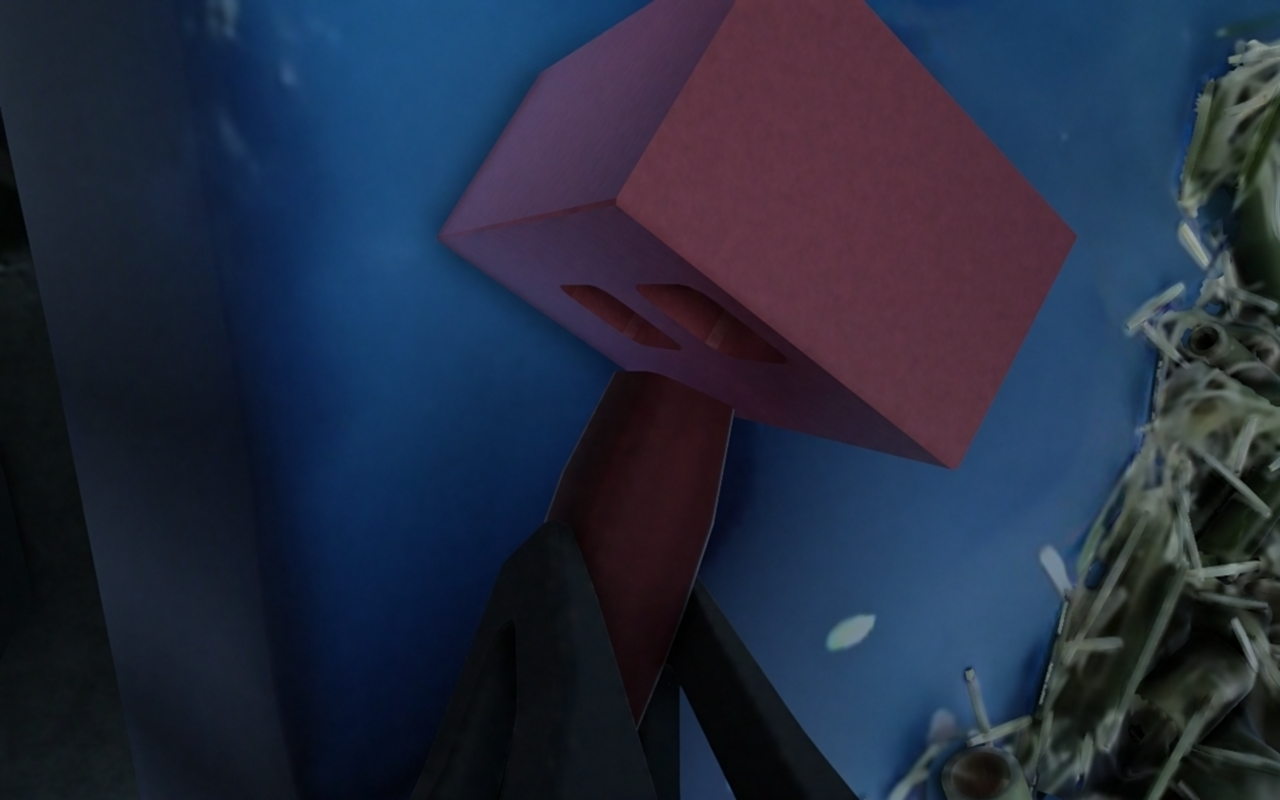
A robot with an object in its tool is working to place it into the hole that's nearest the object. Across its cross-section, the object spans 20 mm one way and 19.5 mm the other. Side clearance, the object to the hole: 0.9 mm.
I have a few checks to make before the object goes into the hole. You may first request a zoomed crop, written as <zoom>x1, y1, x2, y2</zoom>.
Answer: <zoom>420, 280, 820, 680</zoom>
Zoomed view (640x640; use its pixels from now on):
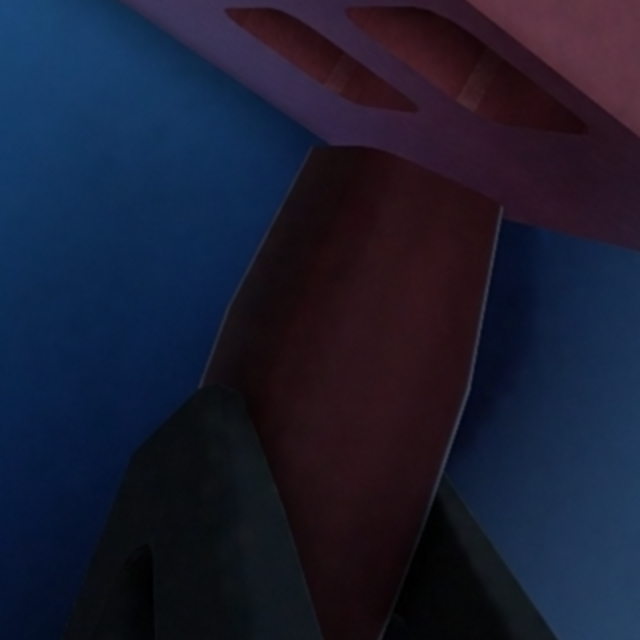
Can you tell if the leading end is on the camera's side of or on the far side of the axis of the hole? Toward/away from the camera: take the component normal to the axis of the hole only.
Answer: far side
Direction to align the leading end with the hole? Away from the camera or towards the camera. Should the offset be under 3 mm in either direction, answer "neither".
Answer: neither
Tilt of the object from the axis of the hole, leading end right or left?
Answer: left
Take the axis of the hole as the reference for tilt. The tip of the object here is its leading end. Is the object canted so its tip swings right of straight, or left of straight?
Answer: Left
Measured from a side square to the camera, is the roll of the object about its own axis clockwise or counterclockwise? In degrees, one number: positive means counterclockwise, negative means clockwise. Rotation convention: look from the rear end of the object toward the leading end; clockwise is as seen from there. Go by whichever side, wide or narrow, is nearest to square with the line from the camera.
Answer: -29
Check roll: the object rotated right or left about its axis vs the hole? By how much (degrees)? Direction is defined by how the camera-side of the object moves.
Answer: 0°
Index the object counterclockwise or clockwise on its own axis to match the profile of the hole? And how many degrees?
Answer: 0°
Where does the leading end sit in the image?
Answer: (405,176)
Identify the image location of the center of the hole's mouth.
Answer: (463,70)
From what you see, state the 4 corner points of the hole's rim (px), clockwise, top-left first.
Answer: (329,6), (436,6), (607,138), (485,122)
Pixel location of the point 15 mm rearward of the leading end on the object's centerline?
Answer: (354,324)
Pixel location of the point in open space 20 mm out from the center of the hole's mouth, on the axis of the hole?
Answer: (359,250)
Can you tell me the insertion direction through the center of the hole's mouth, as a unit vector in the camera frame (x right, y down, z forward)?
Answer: [0.50, -0.86, 0.14]
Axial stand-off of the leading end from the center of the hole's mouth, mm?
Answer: 11 mm
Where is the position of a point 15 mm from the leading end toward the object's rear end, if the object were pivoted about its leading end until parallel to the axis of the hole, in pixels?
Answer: (327,312)
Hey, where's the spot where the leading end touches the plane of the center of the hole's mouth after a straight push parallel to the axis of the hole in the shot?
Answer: (462,77)
